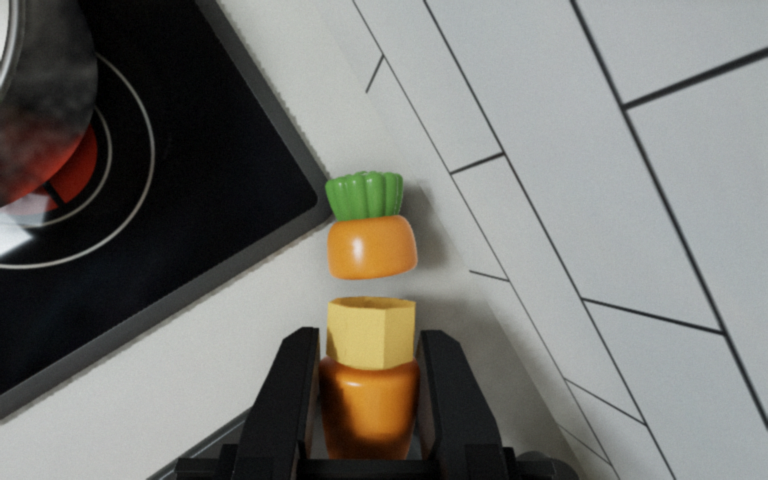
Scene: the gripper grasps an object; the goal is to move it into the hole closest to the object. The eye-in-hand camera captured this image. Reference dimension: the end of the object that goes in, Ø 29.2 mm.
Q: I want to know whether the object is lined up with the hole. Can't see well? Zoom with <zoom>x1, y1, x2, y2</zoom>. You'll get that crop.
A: <zoom>220, 160, 540, 480</zoom>
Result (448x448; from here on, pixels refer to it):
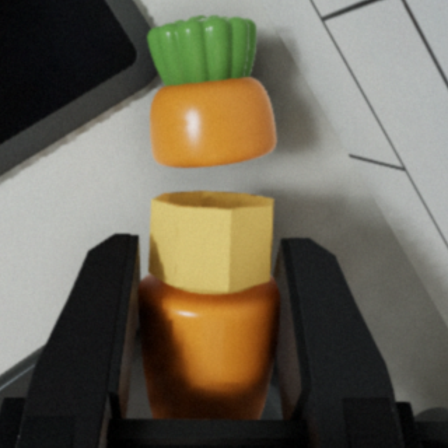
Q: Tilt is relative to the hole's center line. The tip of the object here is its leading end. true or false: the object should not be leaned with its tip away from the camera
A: true
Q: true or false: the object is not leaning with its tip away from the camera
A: false
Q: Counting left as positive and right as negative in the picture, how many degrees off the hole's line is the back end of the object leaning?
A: 9°
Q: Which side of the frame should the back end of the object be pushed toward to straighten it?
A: Right
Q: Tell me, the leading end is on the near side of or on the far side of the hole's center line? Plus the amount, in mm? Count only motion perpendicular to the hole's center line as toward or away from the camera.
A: Can't tell exactly from this view: somewhere between 32 mm to the near side and 20 mm to the near side. A closer look or another angle would help.
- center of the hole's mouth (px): [215, 156]
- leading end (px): [214, 198]
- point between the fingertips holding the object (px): [211, 276]
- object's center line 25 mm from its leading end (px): [210, 299]
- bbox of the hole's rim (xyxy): [163, 147, 267, 167]
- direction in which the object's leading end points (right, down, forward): [0.04, -1.00, 0.03]
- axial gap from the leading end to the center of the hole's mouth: 7 mm
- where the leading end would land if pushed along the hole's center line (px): [211, 171]
